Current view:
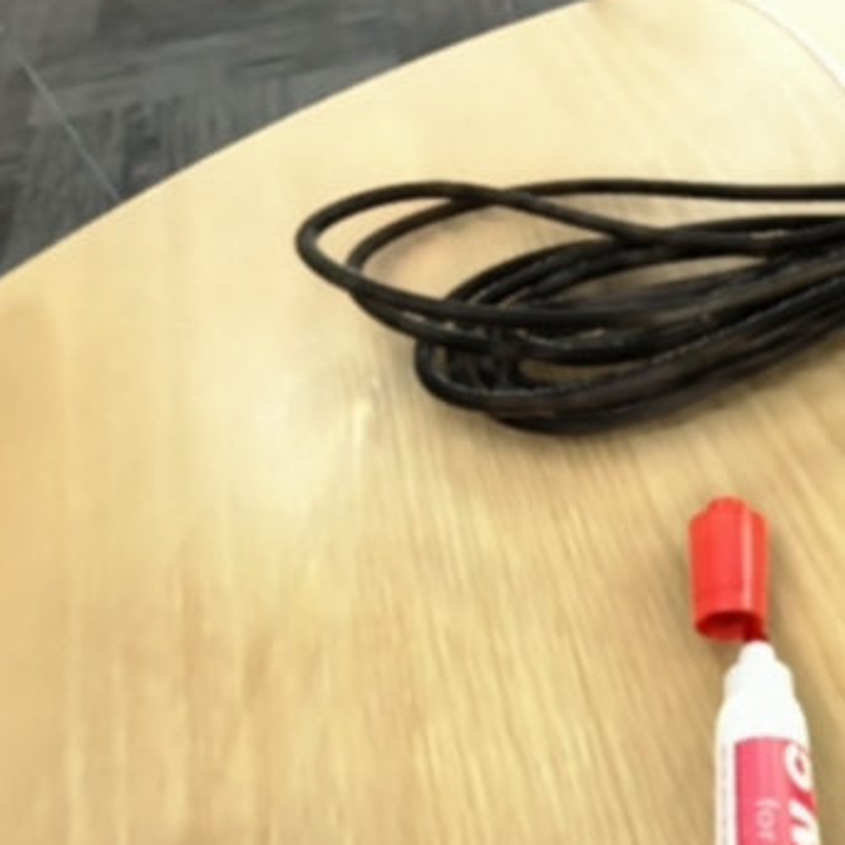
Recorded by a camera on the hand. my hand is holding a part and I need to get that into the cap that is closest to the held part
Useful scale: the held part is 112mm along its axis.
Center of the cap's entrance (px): [729, 625]
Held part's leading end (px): [752, 626]
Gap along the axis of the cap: 1.9 mm
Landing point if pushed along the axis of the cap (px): [751, 617]
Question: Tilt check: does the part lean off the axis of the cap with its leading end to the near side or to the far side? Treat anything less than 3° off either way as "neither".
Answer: Far side
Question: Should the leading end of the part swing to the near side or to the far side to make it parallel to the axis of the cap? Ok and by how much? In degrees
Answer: 16° to the near side
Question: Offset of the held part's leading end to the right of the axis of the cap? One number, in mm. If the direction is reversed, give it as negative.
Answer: 4.7
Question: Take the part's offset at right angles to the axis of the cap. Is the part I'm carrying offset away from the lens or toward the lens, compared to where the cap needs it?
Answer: It's offset toward the lens.
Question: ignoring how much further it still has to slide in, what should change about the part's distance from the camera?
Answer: make it farther
